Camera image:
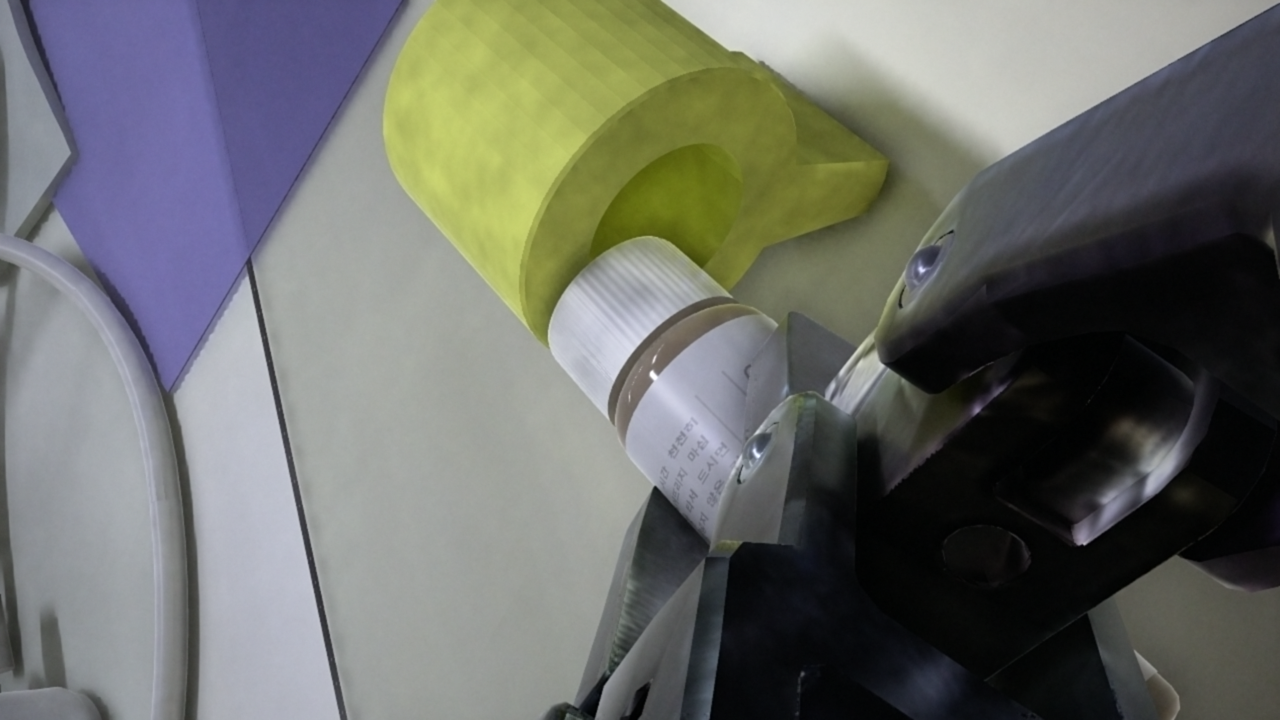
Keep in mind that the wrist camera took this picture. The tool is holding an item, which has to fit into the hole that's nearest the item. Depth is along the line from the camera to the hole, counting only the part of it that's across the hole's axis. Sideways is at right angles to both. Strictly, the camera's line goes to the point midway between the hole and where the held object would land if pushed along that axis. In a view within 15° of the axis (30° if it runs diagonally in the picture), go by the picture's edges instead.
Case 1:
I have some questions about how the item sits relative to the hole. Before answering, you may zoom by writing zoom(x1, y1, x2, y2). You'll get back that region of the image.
zoom(370, 60, 830, 520)
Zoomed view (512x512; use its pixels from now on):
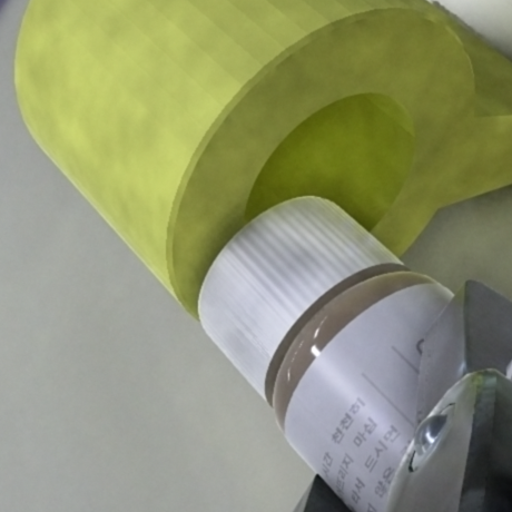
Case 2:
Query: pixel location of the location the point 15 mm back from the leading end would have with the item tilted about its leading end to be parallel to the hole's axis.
[349, 348]
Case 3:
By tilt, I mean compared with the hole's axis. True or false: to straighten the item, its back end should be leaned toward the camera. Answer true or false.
true
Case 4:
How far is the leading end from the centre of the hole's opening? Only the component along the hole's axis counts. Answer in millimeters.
2 mm
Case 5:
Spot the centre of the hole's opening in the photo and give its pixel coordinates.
[332, 186]
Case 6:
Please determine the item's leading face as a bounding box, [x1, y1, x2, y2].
[194, 192, 341, 337]
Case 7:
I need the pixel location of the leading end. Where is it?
[270, 267]
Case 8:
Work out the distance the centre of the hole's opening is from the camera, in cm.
14.4 cm
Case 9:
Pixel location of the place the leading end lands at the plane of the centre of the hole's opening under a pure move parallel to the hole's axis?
[261, 258]
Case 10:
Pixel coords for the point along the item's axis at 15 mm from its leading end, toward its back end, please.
[352, 350]
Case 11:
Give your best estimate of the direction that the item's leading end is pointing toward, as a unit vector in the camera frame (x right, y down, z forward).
[-0.61, -0.63, 0.48]
